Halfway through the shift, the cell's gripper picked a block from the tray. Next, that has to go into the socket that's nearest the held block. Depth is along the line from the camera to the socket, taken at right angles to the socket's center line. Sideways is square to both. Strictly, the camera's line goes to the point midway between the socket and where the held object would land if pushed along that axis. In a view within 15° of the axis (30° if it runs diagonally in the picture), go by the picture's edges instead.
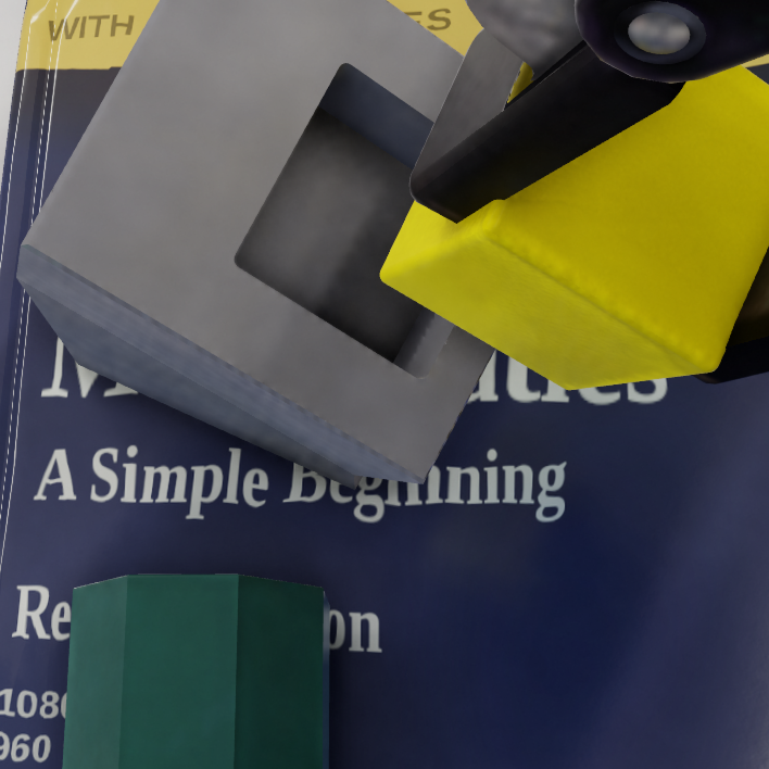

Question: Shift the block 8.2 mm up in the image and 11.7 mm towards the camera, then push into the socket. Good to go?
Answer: Not yet. Swing the block's tail end 2.1 deg towards the camera, pivoting on its leading end. Roll it 2.3 deg clockwise, as seen from its tail end. Then make that move, and slide it straight in.
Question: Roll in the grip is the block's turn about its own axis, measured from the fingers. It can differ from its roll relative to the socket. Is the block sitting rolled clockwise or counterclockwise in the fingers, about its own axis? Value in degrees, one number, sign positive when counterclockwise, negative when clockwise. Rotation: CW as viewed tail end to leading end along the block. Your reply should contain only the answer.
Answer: -1.2
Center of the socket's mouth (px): (384,224)
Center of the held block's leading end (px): (523,234)
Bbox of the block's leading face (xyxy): [373, 68, 661, 394]
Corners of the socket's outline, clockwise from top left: (343,59), (528,188), (423,382), (230,262)
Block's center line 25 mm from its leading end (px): (637,185)
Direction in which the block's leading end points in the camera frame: [-0.27, -0.04, 0.96]
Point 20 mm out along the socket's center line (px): (442,194)
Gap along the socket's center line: 12.7 mm
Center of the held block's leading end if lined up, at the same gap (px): (419,206)
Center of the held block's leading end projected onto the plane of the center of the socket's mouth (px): (480,249)
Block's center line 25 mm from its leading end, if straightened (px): (632,194)
